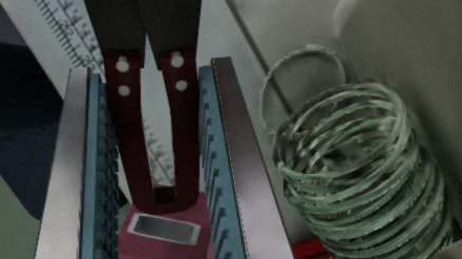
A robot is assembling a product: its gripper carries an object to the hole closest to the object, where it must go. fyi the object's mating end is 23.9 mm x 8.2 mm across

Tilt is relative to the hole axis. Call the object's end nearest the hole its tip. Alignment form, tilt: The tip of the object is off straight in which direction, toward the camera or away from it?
The tip is off straight by 6° away from the camera.
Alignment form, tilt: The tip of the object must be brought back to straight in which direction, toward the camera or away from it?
The tip must be brought back 6° toward the camera.
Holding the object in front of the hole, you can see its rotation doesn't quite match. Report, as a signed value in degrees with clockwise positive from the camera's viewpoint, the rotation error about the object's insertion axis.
-20 degrees
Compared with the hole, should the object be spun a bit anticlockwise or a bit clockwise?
clockwise
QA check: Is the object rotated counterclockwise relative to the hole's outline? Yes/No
Yes
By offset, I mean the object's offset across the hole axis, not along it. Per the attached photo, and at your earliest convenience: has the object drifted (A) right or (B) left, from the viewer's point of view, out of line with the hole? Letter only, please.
A
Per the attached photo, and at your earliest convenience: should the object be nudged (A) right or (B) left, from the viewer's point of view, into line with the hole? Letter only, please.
B
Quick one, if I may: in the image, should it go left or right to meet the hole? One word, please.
left
